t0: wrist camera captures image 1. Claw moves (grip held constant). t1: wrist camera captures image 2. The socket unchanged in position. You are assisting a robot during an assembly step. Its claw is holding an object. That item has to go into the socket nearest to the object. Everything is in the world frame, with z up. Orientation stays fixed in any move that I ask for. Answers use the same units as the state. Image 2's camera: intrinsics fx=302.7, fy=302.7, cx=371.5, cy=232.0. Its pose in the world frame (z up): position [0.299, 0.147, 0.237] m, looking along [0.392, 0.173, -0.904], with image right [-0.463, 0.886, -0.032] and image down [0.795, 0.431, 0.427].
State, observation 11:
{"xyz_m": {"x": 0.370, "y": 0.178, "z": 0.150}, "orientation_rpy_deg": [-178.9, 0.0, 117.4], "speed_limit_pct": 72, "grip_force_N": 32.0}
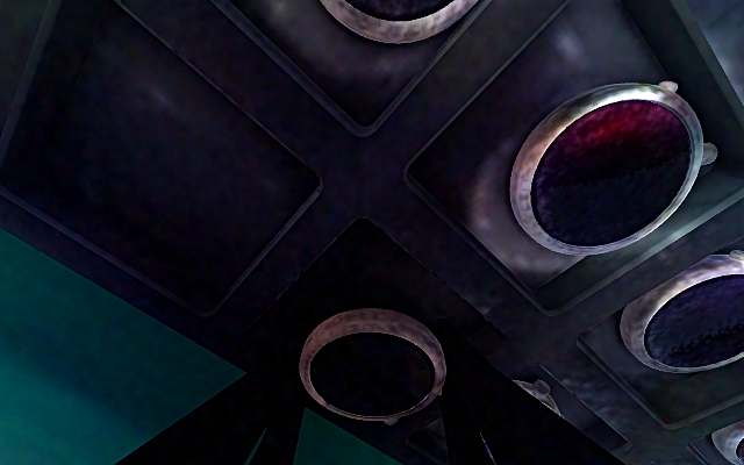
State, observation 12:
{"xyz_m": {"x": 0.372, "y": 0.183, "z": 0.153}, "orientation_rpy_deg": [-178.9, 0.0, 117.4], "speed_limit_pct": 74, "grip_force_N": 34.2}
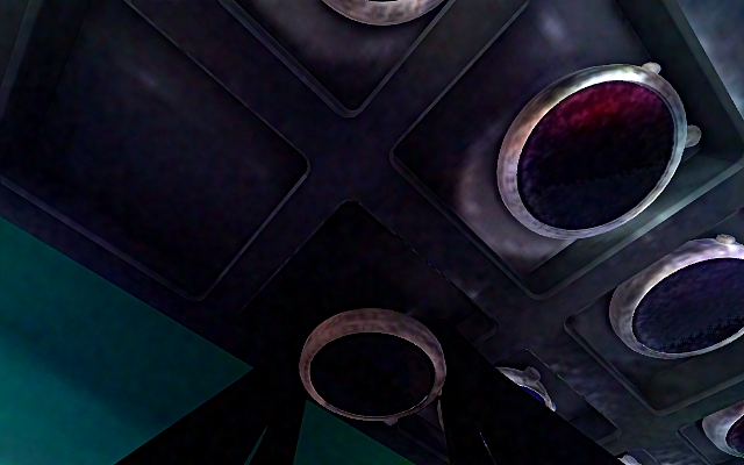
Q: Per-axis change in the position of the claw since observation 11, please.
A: {"x": 0.002, "y": 0.005, "z": 0.003}
